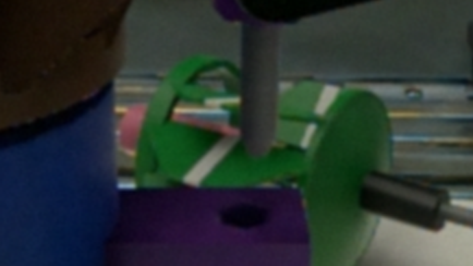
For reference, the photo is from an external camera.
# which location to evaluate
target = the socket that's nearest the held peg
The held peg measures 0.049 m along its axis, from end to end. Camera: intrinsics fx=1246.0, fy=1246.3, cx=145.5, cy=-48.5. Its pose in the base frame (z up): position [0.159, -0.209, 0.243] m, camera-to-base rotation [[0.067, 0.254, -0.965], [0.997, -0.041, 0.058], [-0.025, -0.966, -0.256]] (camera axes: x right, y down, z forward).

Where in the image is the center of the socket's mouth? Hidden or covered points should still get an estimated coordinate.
[243, 213]
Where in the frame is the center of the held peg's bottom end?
[257, 153]
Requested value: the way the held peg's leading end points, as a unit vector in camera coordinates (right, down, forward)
[0.00, 0.95, 0.31]
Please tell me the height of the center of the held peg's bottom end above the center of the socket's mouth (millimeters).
11.1 mm
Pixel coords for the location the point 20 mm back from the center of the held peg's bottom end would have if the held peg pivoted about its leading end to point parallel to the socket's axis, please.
[257, 32]
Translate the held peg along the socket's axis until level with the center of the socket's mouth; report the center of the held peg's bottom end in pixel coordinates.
[257, 218]
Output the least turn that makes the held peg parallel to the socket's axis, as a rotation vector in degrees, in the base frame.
[1, -3, 0]
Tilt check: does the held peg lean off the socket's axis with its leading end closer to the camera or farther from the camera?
Farther
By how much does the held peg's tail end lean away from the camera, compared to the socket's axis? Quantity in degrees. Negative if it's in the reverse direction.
-3
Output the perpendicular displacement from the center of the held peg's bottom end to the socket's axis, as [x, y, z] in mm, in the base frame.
[-1.9, -2.0, 0.0]
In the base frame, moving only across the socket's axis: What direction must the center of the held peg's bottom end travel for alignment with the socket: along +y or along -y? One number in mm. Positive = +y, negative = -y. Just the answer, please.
-2.0
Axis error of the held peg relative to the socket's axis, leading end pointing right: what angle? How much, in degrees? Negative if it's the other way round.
-2
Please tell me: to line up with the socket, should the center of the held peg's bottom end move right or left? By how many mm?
Left, 2.2 mm
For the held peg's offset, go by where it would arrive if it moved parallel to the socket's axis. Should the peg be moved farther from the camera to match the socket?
Yes
